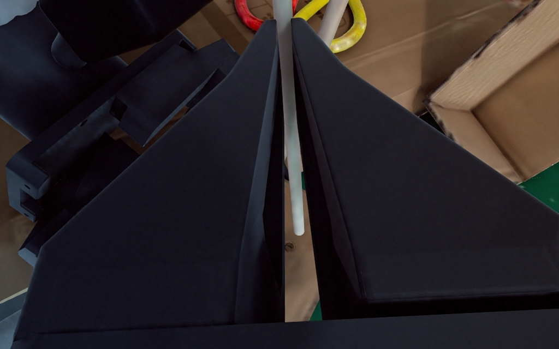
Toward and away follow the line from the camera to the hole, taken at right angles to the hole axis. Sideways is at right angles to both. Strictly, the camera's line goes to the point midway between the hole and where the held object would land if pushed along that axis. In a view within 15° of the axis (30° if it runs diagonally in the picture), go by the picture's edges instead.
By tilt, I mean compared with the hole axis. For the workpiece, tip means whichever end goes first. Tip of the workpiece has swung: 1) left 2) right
2
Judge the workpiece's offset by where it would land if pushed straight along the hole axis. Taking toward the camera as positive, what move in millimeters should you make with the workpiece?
-2 mm
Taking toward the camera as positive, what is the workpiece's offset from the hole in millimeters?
2 mm
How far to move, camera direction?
2 mm away from the camera.
